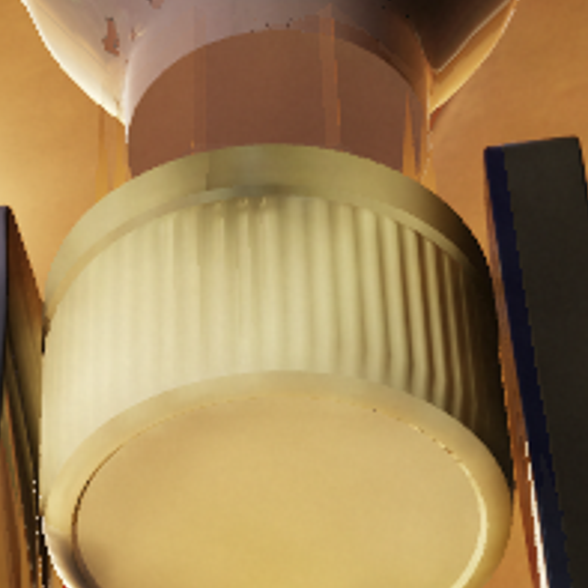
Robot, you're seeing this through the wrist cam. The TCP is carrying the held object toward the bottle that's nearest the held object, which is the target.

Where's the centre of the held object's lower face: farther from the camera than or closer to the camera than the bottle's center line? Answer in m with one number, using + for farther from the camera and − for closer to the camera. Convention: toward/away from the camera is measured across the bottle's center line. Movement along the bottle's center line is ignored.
-0.003

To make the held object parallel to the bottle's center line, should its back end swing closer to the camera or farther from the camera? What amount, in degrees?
0.5 deg closer

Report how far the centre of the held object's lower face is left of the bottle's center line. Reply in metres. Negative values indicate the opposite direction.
0.000

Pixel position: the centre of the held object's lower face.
[268, 315]

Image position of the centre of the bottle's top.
[268, 271]

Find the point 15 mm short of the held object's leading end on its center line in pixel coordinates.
[273, 472]

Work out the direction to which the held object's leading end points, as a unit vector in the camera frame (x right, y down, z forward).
[0.00, -0.70, 0.72]

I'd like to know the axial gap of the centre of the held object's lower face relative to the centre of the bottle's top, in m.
0.008

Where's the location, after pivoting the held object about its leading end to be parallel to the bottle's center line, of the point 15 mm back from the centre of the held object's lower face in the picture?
[272, 471]

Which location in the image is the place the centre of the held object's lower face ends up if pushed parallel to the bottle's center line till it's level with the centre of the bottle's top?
[267, 244]
